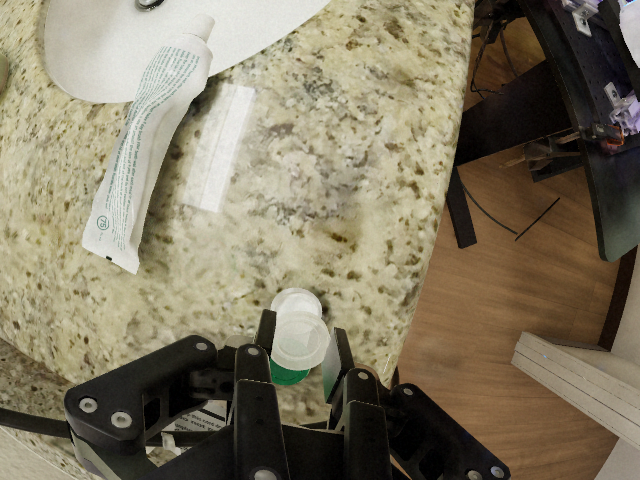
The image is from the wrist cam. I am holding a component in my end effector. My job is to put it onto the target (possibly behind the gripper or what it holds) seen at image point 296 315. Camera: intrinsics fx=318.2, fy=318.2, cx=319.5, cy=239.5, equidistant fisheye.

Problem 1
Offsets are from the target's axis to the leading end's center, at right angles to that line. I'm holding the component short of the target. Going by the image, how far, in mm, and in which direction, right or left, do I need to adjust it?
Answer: 1.8 mm, left
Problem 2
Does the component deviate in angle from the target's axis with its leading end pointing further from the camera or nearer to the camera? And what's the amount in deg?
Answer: 10° nearer
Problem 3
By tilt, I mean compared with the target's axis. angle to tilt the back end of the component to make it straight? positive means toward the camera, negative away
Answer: +10°
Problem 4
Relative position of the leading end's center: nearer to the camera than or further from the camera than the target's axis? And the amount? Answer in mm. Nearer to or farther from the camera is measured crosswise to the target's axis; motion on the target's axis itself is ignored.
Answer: 2.7 mm further
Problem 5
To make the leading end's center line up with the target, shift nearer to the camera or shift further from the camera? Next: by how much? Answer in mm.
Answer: 2.7 mm nearer
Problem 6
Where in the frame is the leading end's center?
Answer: (298, 337)
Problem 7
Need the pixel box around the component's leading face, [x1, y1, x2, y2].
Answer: [268, 310, 328, 361]
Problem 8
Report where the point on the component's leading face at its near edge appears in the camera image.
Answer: (299, 310)
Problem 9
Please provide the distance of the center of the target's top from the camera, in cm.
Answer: 19.4 cm
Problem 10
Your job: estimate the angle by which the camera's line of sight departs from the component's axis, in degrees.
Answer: 31
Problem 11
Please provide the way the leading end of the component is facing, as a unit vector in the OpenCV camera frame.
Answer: [-0.07, -0.23, 0.97]
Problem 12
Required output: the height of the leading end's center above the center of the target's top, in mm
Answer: 31.2
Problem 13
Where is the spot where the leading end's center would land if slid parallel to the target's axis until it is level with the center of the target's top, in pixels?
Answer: (299, 319)
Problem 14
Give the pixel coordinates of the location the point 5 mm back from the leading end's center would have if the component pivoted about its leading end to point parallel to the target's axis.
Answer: (298, 340)
